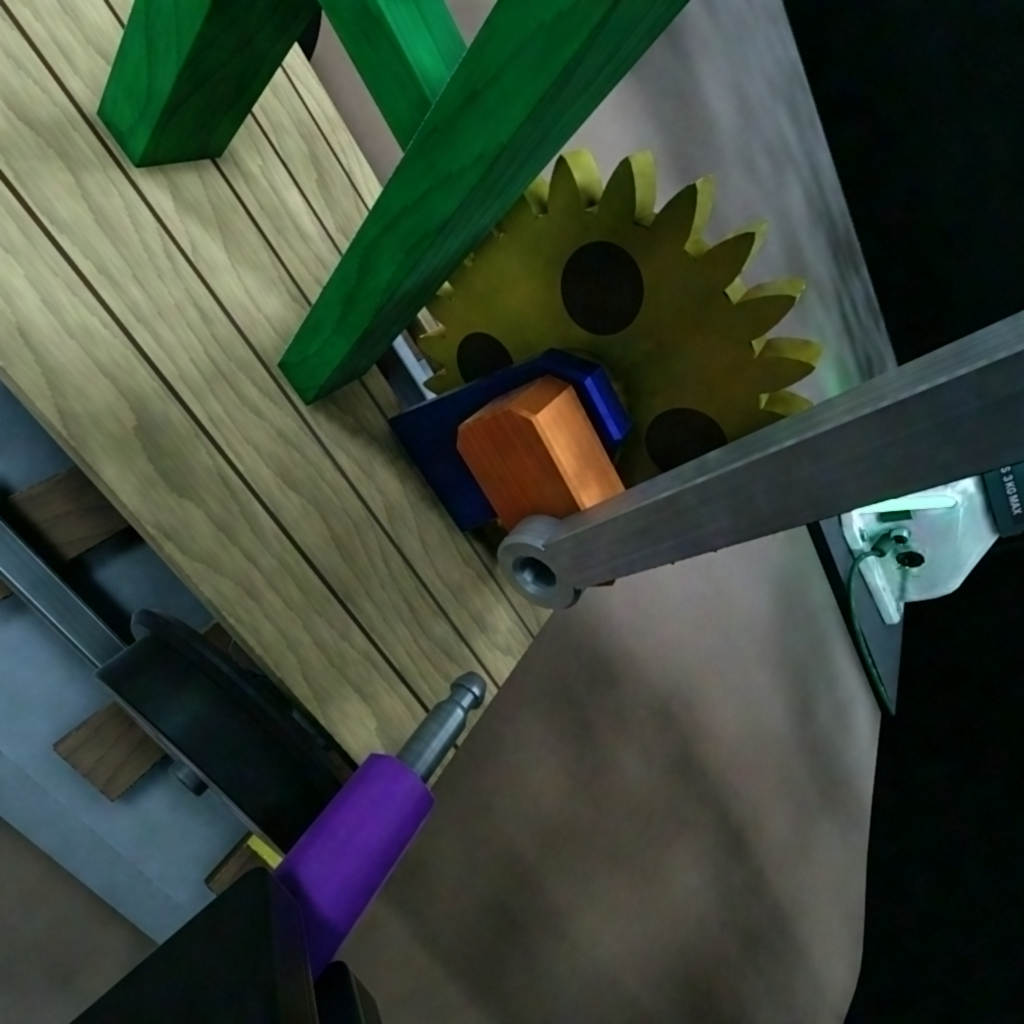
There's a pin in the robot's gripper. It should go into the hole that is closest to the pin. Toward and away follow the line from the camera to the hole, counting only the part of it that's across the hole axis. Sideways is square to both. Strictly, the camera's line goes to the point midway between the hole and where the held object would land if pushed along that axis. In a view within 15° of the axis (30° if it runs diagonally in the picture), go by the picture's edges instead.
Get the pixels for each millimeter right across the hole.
6.5
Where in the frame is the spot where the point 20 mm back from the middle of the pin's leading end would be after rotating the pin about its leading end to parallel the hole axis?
(397, 786)
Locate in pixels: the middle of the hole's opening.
(535, 576)
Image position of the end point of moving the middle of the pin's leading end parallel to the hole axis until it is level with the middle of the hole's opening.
(511, 633)
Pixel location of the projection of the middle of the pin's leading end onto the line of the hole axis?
(496, 626)
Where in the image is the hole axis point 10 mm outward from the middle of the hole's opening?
(500, 621)
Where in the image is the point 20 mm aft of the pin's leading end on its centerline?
(400, 782)
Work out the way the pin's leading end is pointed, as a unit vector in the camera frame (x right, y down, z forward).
[0.49, -0.49, 0.73]
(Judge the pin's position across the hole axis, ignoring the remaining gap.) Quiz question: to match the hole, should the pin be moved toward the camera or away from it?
Toward it
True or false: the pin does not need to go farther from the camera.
True
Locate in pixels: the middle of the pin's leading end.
(476, 680)
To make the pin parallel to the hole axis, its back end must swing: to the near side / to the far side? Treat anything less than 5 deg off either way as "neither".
far side
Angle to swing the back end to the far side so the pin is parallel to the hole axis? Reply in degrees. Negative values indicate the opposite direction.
7
